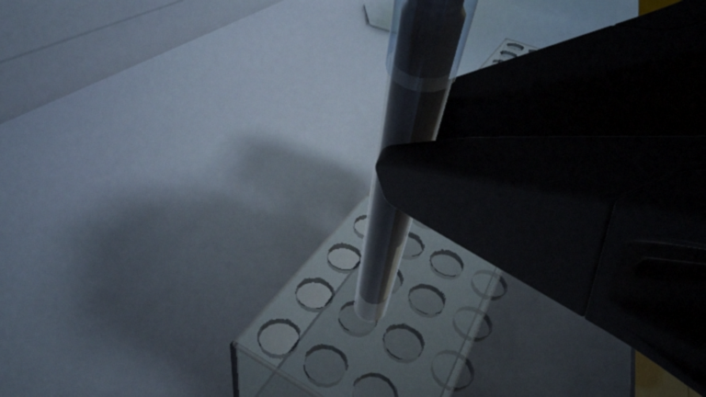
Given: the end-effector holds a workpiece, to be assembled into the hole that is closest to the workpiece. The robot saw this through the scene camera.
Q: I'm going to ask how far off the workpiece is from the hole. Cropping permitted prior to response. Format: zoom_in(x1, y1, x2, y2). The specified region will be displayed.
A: zoom_in(290, 187, 500, 397)
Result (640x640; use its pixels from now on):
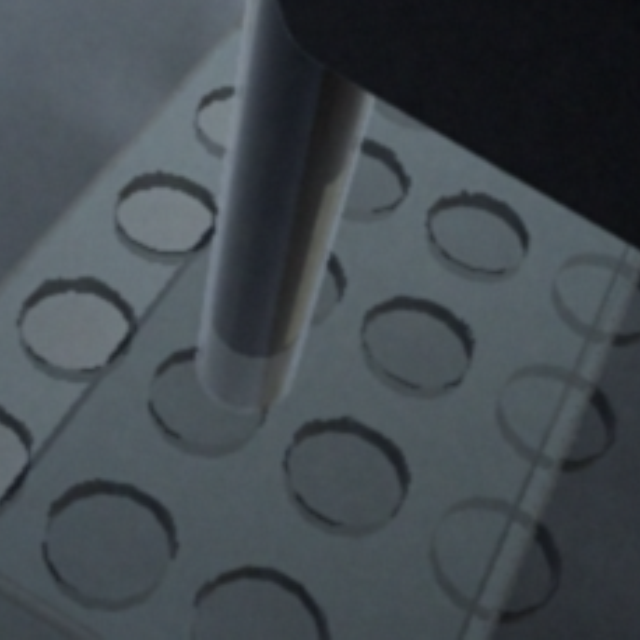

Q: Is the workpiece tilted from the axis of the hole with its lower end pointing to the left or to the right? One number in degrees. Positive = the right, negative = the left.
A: 1

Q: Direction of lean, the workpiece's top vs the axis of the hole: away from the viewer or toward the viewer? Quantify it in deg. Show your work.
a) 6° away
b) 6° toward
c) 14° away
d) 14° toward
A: If it were straight, the workpiece would be seen about 37° from end-on
It's seen about 23° from end-on
Its top leans 37 - 23 = 14° toward the viewer, so its lower end points away from the viewer
Final answer: d

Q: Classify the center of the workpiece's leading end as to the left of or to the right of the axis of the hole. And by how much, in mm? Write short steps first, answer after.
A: Lower end at (245, 366), hole at (207, 395)
Gap along the axis ≈ 7.8 mm
Pushed straight in, it lands at (234, 413)
Its miss has a component of 29.9 px to the right
Scale that way ≈ 10.07 px/mm
Offset = 29.9 / 10.07 = 3.0 mm
Final answer: 3.0 mm right

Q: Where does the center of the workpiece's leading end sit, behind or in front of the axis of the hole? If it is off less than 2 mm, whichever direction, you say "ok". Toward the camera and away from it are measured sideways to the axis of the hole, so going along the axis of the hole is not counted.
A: ok
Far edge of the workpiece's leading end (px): (255, 321)
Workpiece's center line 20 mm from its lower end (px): (265, 272)
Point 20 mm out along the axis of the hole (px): (235, 267)
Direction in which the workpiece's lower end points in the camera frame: [-0.05, 0.58, 0.81]
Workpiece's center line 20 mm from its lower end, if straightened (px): (279, 229)
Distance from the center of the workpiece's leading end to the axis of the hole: 3.2 mm
